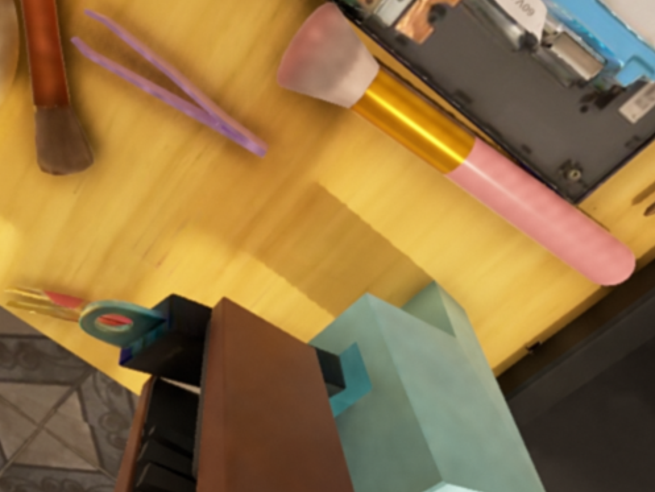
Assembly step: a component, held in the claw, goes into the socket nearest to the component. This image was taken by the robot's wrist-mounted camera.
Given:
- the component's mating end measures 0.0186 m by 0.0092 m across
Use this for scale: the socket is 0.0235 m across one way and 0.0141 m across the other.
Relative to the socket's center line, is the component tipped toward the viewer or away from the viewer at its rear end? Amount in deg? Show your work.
If it were straight, the component would be seen about 48° from end-on
It's seen about 46° from end-on
Its rear end leans 48 - 46 = 2° toward the viewer, so its leading end points away from the viewer
=> 2° toward
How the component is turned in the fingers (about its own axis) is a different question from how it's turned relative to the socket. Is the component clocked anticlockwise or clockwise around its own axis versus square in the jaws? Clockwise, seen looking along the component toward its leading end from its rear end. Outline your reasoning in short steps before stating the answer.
Across its leading end, its midline runs from [317, 370] to [323, 403]
Square in the fingers, that would run from [315, 372] to [325, 401]
So it's rolled about 11° clockwise
=> clockwise
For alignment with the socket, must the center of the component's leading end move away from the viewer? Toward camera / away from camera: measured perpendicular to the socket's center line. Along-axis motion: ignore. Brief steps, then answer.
Leading end at [320, 386], socket at [333, 387]
Gap along the axis ≈ 0.4 mm
Pushed straight in, it lands at [321, 386]
Its miss has a component of 11.6 px away from the viewer
Scale that way ≈ 2.6 px/mm
Offset = 11.6 / 2.6 = 4.5 mm
=> no
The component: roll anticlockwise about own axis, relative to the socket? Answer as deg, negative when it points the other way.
-7
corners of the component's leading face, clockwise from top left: [295, 383], [340, 356], [348, 389], [300, 416]
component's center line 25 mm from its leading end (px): [249, 362]
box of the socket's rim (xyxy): [299, 341, 373, 435]
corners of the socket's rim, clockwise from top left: [299, 386], [356, 341], [373, 388], [309, 435]
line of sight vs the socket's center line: 46°
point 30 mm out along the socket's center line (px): [244, 356]
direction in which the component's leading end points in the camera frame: [0.75, 0.43, 0.50]
